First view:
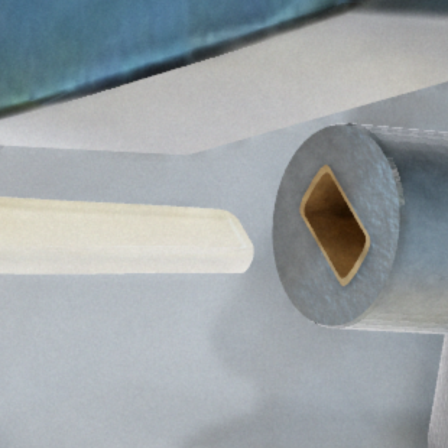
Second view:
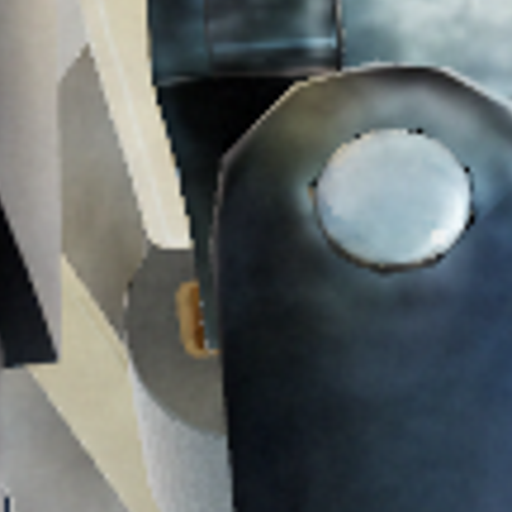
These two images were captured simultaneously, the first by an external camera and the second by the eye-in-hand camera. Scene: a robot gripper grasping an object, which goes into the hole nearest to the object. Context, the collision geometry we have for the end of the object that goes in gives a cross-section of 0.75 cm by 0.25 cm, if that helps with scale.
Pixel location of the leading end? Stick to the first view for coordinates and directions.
[241, 241]
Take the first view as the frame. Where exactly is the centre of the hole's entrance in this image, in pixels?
[334, 225]
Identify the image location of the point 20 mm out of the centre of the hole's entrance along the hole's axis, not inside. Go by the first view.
[178, 213]
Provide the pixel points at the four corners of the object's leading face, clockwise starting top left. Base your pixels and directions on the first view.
[232, 208], [262, 258], [250, 275], [221, 225]
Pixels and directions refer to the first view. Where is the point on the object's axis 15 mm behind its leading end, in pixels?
[122, 236]
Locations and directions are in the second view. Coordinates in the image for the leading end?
[195, 233]
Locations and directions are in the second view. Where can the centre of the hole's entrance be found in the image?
[255, 314]
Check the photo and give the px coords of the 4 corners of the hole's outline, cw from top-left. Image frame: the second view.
[186, 286], [321, 276], [326, 342], [189, 352]
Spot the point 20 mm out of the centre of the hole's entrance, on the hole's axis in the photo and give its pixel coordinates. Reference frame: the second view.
[247, 183]
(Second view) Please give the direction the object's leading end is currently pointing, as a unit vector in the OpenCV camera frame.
[0.05, 0.57, 0.82]
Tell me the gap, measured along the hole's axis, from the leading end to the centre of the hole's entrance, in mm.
14.4
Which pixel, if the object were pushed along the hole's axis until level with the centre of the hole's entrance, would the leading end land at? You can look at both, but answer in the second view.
[205, 324]
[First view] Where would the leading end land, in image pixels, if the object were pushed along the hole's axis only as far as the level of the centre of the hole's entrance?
[353, 249]
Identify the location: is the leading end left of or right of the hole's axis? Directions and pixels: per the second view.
Left
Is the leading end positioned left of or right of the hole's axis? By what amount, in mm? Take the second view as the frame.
4.0 mm left
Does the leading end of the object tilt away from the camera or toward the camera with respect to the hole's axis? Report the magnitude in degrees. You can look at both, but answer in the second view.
0°
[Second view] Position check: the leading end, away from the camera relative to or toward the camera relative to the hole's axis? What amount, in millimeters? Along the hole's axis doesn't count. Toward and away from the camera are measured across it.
0.5 mm toward
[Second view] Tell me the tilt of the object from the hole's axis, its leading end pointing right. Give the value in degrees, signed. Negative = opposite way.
2
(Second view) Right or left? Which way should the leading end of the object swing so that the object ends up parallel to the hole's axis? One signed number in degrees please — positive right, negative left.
-2
